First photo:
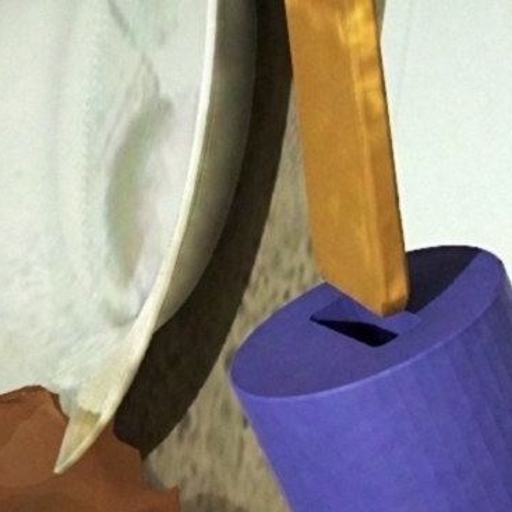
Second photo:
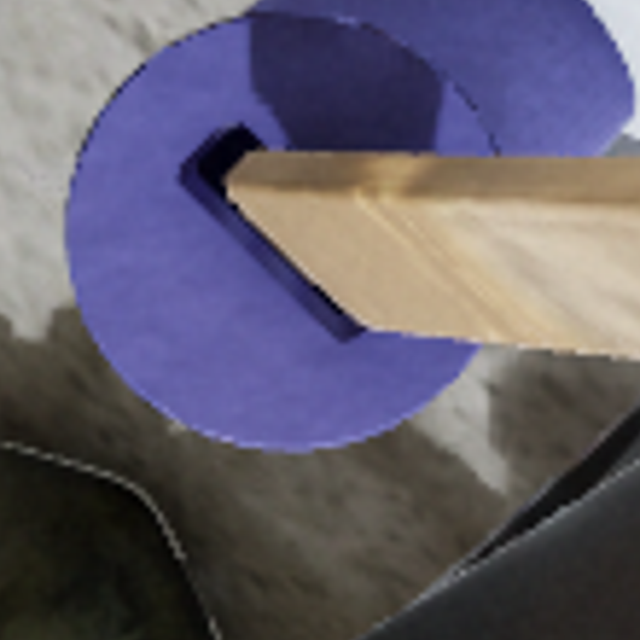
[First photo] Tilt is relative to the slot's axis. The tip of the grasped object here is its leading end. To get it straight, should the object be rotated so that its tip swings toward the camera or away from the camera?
Toward the camera
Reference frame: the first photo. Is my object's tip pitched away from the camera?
Yes.
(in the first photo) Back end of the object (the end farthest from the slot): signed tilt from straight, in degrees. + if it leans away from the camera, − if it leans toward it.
-6.0°
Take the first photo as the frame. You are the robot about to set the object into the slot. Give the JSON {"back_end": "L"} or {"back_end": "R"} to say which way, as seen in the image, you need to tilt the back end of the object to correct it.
{"back_end": "L"}
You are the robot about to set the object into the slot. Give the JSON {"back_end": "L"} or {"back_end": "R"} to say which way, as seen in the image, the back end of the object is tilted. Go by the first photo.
{"back_end": "R"}
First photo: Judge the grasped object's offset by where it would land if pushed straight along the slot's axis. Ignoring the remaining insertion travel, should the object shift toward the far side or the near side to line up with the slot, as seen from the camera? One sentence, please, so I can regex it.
It should shift toward the far side.
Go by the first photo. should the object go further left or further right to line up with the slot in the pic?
further left
